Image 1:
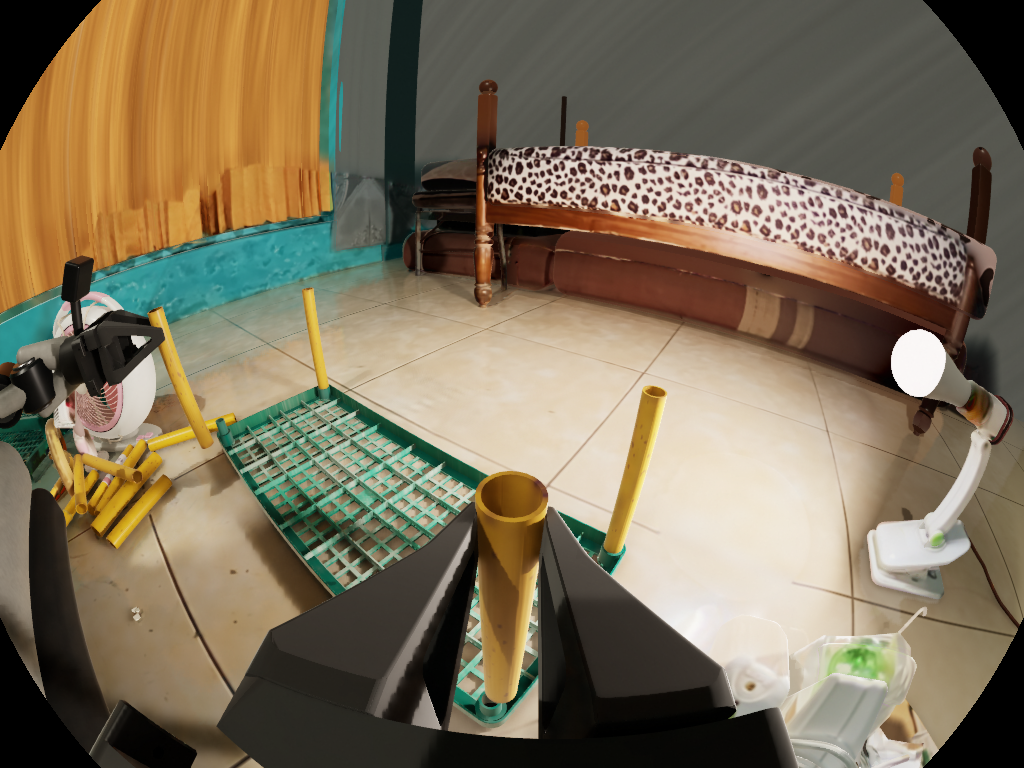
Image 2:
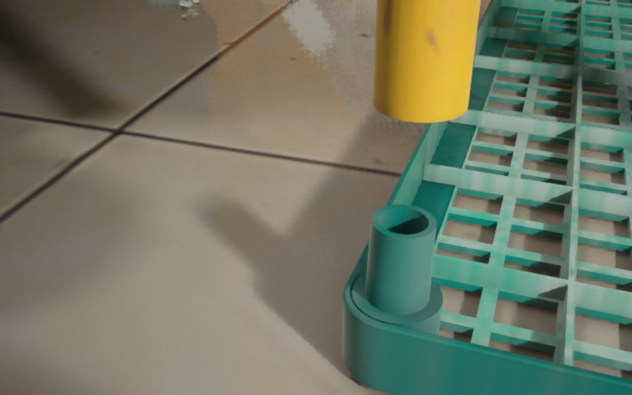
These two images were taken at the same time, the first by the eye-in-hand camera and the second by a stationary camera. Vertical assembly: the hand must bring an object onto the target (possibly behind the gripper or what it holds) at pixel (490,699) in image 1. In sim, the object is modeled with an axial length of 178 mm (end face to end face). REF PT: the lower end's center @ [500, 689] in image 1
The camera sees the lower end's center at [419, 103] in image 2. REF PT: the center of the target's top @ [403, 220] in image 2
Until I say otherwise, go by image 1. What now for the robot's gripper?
Move the object 7 mm left and 2 mm away from the camera. Then guide it straight on.
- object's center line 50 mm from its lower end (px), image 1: [502, 663]
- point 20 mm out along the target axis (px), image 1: [490, 691]
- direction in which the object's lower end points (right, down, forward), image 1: [-0.04, 0.88, 0.48]
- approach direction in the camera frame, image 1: [-0.03, 0.89, 0.46]
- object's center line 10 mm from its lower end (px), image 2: [423, 56]
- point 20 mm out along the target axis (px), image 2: [410, 145]
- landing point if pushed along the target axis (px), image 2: [407, 237]
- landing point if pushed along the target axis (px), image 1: [500, 702]
